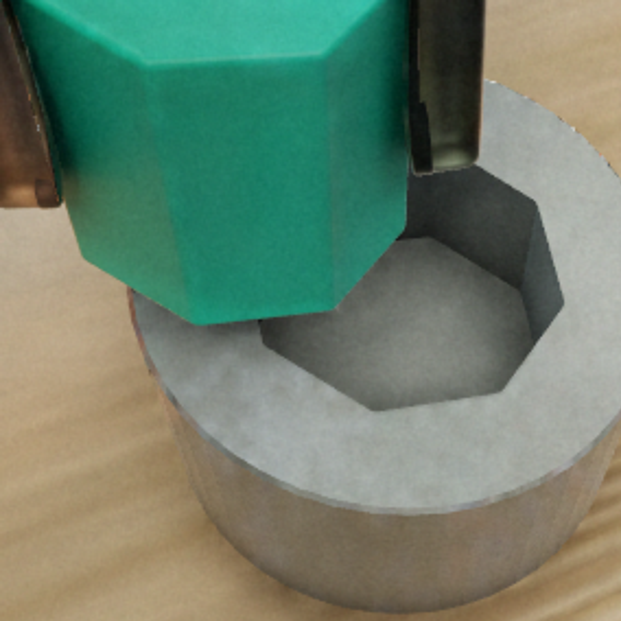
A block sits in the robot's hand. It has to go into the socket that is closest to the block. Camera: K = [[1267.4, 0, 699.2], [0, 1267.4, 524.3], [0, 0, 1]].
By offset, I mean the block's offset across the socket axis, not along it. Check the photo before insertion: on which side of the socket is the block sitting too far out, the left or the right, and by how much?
The left, 19 mm
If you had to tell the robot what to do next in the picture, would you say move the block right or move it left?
I'd say move it right.
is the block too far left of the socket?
yes
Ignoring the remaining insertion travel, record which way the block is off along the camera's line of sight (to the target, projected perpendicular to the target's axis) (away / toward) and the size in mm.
Away, 8 mm
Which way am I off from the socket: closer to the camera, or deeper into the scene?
Deeper into the scene.
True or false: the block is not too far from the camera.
False
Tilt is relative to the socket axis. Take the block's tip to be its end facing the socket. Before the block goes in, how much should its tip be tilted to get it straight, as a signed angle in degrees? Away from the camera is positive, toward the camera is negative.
+5°
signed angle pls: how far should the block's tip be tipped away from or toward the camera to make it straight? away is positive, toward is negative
+5°
